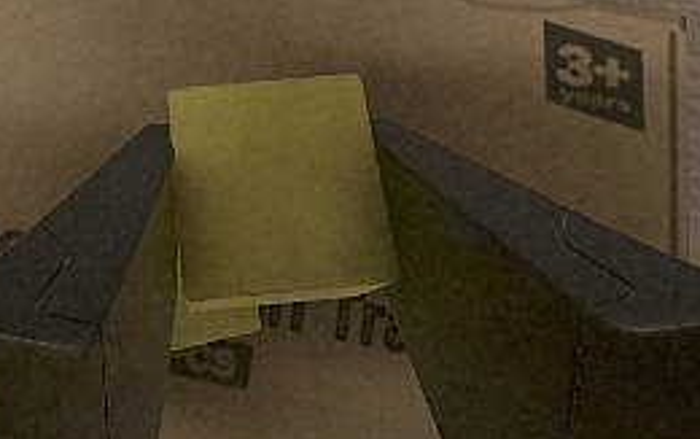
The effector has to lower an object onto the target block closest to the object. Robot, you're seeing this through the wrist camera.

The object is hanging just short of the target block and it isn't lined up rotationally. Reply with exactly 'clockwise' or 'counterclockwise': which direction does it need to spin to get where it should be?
counterclockwise
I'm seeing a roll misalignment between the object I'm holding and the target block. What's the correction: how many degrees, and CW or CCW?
7° CCW
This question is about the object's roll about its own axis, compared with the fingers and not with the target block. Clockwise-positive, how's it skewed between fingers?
-3°
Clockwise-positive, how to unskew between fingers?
+3°
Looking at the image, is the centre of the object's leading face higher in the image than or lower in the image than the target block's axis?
higher
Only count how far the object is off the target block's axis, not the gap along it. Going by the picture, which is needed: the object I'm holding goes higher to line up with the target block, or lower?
lower
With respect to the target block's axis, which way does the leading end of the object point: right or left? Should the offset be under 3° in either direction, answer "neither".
neither
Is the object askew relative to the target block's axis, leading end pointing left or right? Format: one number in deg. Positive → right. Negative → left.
0
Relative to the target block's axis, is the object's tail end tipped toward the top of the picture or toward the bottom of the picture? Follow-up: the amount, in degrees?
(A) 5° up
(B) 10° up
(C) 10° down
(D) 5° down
B
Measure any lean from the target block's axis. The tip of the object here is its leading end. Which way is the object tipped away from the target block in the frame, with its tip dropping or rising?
dropping
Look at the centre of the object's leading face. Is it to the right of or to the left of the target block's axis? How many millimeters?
right, 13.7 mm
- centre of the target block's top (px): (175, 269)
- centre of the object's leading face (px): (262, 212)
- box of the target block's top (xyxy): [91, 179, 263, 365]
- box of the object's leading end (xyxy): [173, 122, 361, 312]
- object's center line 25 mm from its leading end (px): (277, 179)
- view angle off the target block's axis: 5°
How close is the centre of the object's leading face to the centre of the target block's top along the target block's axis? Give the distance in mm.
Hard to tell from nearly end-on: probably 9 to 24 mm. A look from the side would settle it.
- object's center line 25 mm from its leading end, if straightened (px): (281, 218)
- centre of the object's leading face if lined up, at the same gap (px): (172, 284)
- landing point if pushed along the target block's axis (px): (251, 209)
